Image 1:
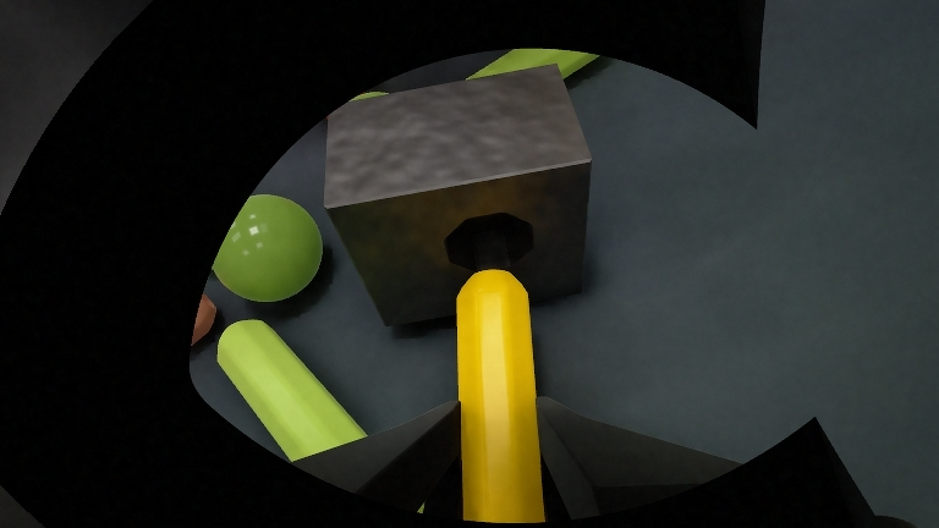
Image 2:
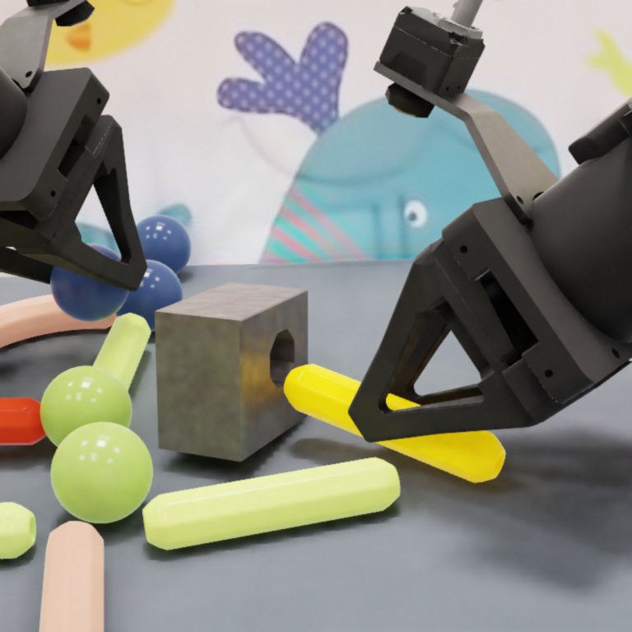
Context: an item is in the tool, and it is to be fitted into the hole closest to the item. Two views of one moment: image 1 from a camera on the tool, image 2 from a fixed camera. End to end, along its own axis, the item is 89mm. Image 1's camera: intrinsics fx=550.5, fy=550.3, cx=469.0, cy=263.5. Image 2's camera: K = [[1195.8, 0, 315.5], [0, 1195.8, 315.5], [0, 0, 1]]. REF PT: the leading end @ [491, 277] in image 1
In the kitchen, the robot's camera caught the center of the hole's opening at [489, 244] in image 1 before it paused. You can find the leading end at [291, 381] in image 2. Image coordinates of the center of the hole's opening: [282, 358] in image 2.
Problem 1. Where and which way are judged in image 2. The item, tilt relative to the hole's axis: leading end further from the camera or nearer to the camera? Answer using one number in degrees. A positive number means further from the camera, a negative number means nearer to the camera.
3

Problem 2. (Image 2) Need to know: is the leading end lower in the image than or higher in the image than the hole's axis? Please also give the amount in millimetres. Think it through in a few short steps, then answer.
Leading end at [291, 381], hole at [282, 358]
Gap along the axis ≈ 4.2 mm
Pushed straight in, it lands at [281, 380]
Its miss has a component of 21.7 px toward the bottom of the picture
Scale that way ≈ 2.57 px/mm
Offset = 21.7 / 2.57 = 8.4 mm
Answer: lower, 8.4 mm

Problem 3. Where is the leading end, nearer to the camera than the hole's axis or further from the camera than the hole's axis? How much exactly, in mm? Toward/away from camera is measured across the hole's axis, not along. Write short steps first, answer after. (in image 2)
Image 2: leading end at [291, 381], hole at [282, 358]
Image 1: leading end at [491, 277], hole at [489, 244]
Let g be the gap along the axis, d the offset away from image 2's camera, and s the offset downward in image 2
s ≈ 8.4 mm
In image 2 it looks 4.5 mm out along the axis: 0.91 g + 0.42 d = 4.5
In image 1 it looks -1.1 mm across the axis (right is positive): 0.95 d - 0.32 s = -1.1
Solving: g = 4.2 mm, d = 1.7 mm
Answer: further, 1.7 mm

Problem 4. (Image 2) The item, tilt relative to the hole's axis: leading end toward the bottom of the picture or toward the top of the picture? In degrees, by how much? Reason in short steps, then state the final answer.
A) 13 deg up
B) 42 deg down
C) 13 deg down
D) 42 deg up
Leading end at [291, 381]
50 mm back along its center line: [404, 426]
If it were straight, that would be at [413, 397]
The difference has a component of 29.9 px toward the bottom of the picture
At about 2.71 px/mm, that's 29.9 / 2.71 = 11.0 mm
Its back end leans asin(11.0 / 50) = 13° that way, so its leading end points toward the top of the picture
Answer: A
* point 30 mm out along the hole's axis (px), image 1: [509, 351]
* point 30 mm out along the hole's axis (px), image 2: [353, 367]
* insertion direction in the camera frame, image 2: [-0.91, -0.10, 0.40]
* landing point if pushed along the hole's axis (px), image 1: [489, 264]
